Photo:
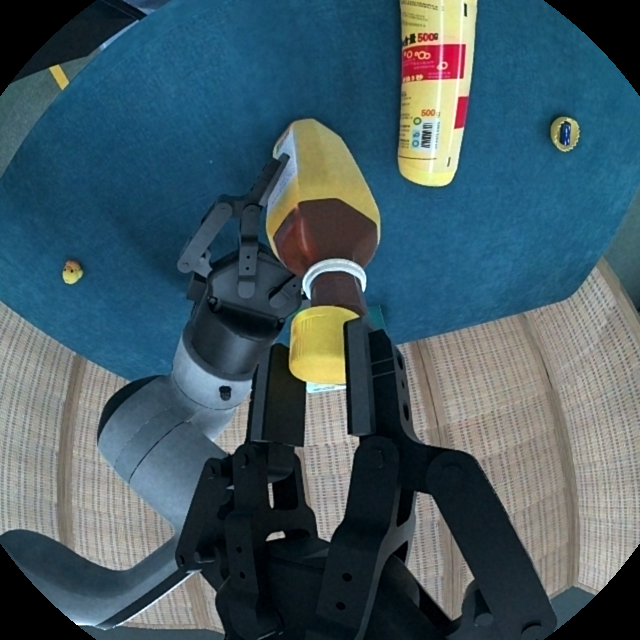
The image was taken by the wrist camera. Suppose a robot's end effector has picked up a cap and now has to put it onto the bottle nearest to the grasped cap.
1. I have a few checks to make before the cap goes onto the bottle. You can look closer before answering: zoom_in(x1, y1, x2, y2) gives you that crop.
zoom_in(250, 250, 400, 400)
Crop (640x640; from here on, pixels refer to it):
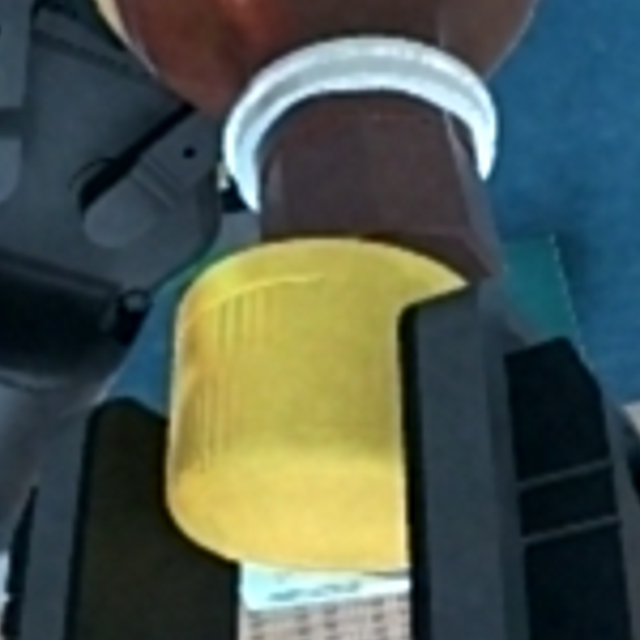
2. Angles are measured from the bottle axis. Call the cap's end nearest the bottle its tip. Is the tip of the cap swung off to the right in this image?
Yes.
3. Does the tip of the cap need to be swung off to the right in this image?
No.
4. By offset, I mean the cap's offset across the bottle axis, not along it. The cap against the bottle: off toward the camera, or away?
toward the camera
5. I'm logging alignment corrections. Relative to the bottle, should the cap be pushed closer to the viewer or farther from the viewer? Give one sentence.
It should be pushed farther from the viewer.
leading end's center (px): [335, 327]
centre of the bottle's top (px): [387, 292]
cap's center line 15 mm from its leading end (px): [336, 472]
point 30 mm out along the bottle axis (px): [431, 572]
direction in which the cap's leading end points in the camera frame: [0.01, -0.83, 0.56]
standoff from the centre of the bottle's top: 6.9 mm
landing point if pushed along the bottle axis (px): [327, 267]
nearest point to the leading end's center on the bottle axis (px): [397, 350]
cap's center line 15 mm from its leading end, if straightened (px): [354, 473]
